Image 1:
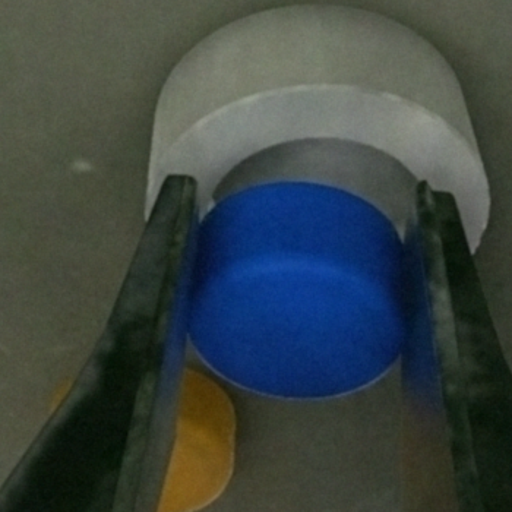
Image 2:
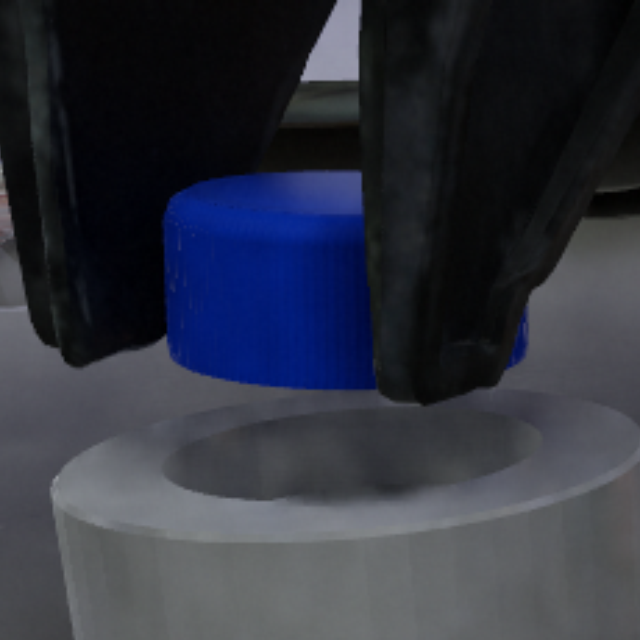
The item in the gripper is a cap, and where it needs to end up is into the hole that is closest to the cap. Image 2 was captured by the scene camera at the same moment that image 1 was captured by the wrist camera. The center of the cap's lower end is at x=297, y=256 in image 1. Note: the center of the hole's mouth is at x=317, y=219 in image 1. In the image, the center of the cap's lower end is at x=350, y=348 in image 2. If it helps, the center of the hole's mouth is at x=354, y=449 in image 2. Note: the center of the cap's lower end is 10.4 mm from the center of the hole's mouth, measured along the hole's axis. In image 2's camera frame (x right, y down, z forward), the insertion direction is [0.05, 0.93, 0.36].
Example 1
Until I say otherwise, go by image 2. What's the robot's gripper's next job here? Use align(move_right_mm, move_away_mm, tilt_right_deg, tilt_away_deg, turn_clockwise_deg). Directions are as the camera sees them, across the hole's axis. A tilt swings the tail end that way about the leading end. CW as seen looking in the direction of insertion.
align(-0.6, 5.3, -4, 2, 0)
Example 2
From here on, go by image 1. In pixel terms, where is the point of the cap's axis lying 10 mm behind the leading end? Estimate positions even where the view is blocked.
x=295, y=316
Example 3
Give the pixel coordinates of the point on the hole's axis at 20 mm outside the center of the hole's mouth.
x=326, y=331
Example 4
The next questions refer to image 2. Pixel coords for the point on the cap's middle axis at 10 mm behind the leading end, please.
x=347, y=233
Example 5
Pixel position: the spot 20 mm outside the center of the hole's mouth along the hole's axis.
x=331, y=229
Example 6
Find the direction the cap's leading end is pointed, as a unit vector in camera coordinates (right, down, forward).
[-0.03, 0.93, 0.37]
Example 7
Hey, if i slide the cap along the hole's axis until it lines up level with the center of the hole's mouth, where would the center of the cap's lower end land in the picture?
x=362, y=463
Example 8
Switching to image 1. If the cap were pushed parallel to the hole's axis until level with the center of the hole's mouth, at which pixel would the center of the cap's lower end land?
x=294, y=201
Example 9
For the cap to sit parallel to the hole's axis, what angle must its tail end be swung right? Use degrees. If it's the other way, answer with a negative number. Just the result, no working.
4
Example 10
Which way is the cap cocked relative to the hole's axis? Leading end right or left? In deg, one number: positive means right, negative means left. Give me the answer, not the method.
4
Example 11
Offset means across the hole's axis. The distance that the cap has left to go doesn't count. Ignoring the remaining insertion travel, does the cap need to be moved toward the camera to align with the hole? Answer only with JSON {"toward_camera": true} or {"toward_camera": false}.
{"toward_camera": false}
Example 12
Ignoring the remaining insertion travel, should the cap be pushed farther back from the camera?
Yes.
